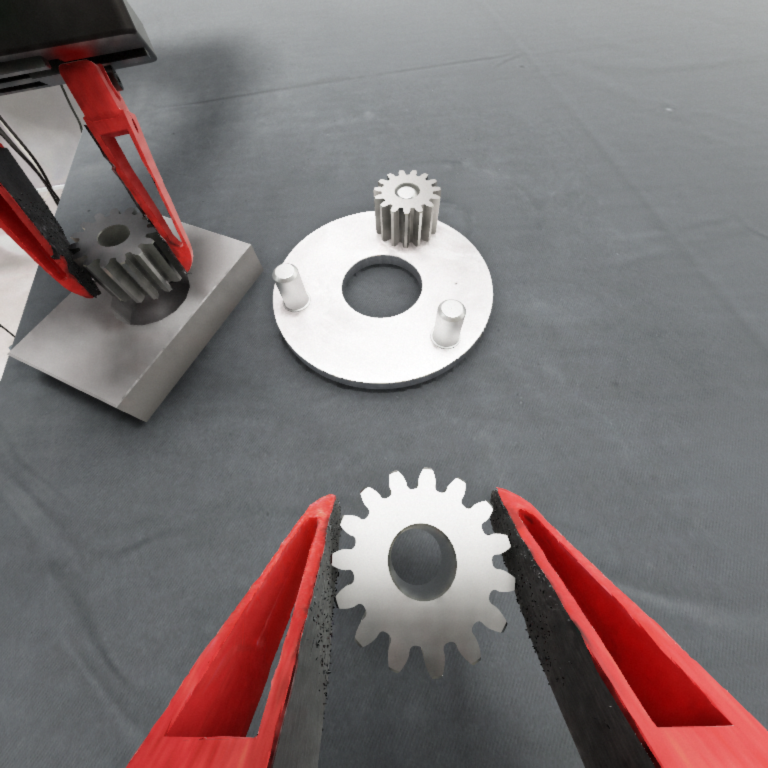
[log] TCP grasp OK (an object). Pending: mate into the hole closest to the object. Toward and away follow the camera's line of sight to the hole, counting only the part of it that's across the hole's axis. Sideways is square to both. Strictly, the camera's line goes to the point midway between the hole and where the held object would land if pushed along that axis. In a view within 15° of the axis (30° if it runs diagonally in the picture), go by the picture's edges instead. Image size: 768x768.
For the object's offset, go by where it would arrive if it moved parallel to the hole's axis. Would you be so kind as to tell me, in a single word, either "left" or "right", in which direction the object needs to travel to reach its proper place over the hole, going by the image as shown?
left

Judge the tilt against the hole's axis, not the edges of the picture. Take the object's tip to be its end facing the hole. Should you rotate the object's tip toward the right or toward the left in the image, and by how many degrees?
Toward the right, 2°

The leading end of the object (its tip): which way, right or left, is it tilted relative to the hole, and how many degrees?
Left, 2°

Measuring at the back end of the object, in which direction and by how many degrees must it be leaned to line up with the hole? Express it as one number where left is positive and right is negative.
+2°

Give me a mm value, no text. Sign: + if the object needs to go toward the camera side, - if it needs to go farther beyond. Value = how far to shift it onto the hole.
1.5

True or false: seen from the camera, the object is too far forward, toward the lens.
False
